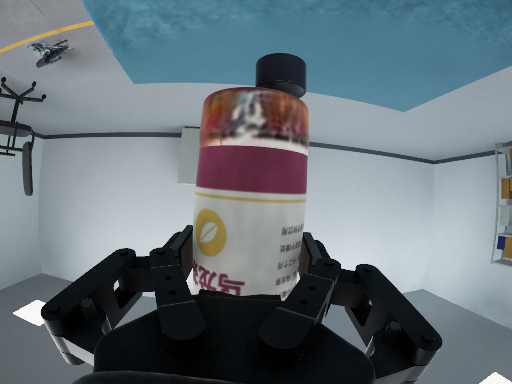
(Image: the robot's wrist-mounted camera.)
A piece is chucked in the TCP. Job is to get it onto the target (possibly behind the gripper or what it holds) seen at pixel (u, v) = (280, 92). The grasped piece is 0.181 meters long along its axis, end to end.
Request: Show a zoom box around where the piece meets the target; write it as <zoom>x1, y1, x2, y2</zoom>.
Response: <zoom>70, 0, 350, 280</zoom>
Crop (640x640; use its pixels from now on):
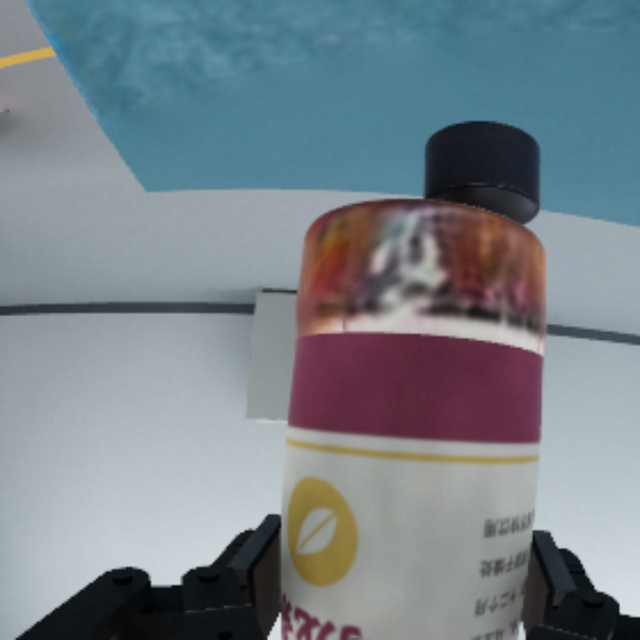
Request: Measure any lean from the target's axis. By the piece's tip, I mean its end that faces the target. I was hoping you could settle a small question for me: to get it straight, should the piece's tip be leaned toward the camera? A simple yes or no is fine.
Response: No
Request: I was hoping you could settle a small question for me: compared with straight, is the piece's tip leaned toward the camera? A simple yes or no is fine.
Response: Yes
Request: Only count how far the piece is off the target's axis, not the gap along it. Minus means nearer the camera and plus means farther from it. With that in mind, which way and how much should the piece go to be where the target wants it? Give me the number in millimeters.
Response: -5.0 mm
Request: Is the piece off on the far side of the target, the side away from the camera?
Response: Yes
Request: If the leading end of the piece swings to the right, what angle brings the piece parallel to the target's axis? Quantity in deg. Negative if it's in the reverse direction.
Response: -0.9
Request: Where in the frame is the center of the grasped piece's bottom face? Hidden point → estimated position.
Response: (425, 234)
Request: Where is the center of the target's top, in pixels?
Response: (481, 211)
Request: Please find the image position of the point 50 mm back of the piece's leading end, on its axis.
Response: (411, 423)
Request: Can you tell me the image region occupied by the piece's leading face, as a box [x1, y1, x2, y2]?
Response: [313, 192, 535, 264]
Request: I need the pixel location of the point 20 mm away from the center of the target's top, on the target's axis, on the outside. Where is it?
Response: (479, 283)
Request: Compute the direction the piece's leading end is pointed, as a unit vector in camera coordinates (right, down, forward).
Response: [0.07, -1.00, -0.05]
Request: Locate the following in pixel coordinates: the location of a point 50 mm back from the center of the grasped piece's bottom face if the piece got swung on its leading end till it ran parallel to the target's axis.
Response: (414, 423)
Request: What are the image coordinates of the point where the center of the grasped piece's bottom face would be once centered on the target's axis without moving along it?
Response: (480, 230)
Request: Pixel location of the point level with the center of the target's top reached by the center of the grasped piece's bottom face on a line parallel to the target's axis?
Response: (426, 216)
